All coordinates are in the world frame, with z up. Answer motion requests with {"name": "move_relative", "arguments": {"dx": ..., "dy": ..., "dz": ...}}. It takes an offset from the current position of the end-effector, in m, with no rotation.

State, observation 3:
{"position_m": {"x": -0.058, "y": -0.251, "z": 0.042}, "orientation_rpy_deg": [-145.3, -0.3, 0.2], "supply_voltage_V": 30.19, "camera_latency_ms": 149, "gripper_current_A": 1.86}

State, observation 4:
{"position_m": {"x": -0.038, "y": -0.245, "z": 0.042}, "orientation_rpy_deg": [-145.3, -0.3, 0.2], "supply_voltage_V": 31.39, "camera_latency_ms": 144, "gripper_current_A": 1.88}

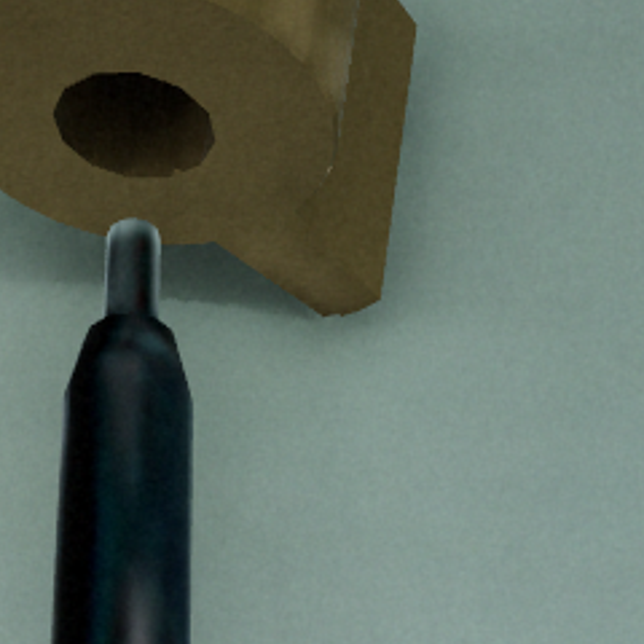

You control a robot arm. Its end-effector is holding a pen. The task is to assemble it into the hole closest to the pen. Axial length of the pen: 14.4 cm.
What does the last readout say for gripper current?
1.88 A
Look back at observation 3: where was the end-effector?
{"x": -0.058, "y": -0.251, "z": 0.042}
